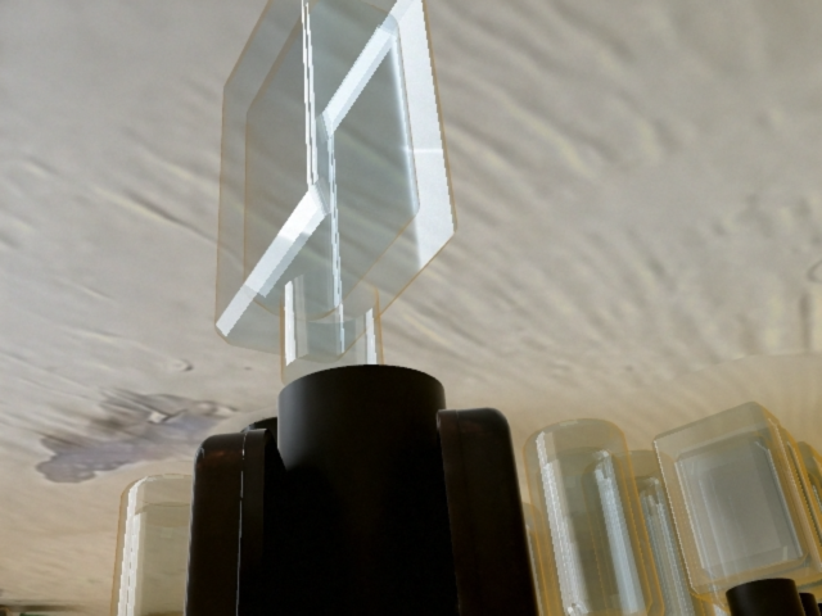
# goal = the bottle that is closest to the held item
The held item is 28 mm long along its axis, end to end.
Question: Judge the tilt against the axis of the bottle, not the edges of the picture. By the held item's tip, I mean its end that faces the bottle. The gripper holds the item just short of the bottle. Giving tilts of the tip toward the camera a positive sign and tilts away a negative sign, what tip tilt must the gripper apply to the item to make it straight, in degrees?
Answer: -5.2°

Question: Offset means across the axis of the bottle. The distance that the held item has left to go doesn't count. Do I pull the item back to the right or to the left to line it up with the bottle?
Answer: left

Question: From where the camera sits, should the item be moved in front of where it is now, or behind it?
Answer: behind

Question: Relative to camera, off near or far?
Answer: Near

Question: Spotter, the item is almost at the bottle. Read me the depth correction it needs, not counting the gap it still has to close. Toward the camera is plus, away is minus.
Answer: -3.5 mm
